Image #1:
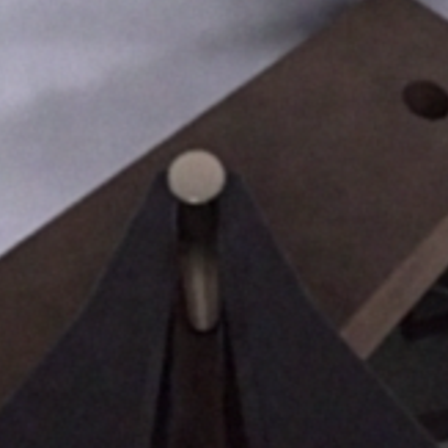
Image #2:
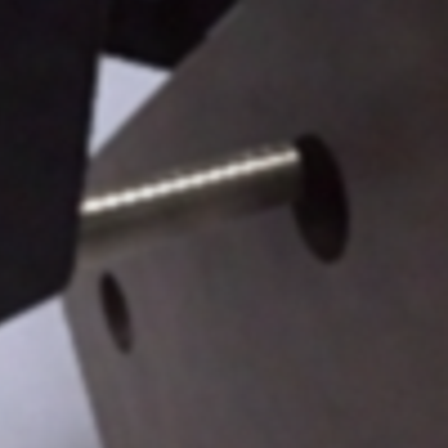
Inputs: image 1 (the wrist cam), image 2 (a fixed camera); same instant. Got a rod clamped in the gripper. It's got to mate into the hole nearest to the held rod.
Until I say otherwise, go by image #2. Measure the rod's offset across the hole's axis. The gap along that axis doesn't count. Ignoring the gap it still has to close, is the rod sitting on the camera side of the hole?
Yes
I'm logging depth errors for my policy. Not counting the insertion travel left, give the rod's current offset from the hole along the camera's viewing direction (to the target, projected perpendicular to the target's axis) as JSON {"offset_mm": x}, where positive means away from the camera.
{"offset_mm": -1.6}
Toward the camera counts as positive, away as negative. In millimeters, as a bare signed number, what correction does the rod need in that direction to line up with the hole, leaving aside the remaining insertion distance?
-1.6
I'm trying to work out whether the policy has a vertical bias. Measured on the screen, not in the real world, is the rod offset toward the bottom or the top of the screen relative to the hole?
Top
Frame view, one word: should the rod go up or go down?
down
